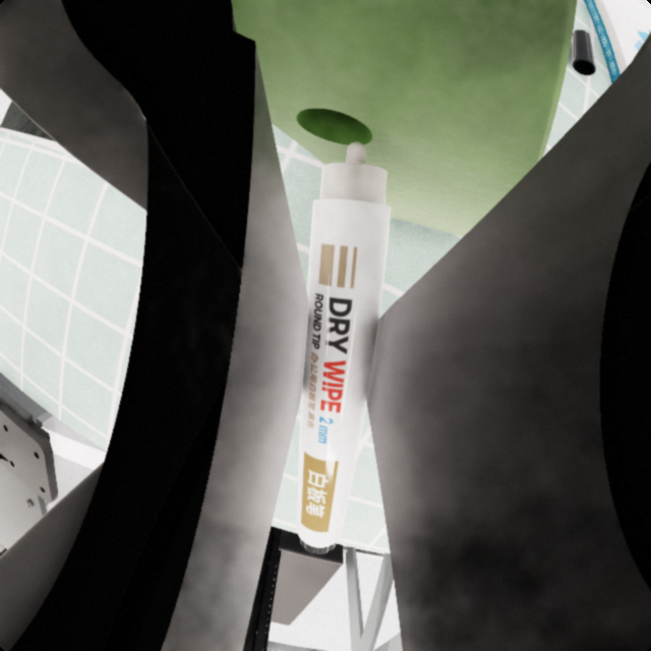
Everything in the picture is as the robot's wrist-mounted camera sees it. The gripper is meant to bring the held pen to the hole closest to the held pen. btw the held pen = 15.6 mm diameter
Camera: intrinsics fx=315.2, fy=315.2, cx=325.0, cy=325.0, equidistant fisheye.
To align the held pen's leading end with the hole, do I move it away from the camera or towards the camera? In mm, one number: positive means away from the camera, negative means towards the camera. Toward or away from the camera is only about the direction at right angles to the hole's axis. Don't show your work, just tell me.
+3

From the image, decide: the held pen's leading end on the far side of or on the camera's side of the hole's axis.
Camera's side

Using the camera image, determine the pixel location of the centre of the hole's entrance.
(334, 128)

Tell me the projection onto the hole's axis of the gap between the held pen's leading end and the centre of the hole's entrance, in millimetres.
3 mm

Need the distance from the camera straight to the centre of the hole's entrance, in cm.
7.1 cm

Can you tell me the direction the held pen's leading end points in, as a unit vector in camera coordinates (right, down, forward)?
[0.08, -0.95, -0.29]

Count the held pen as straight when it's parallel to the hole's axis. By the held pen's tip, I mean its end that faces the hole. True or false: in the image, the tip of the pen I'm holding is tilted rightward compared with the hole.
False

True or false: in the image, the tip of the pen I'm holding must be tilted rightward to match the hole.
True

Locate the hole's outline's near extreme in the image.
(338, 111)

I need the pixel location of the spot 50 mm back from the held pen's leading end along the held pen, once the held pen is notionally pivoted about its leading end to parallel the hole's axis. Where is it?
(287, 373)

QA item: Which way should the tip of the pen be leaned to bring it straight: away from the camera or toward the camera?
The tip should be leaned 5° away from the camera.

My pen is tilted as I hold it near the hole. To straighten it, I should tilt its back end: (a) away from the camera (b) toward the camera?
b

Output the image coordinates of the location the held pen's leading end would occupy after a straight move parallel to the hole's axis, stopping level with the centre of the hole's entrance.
(360, 130)

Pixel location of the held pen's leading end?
(357, 141)
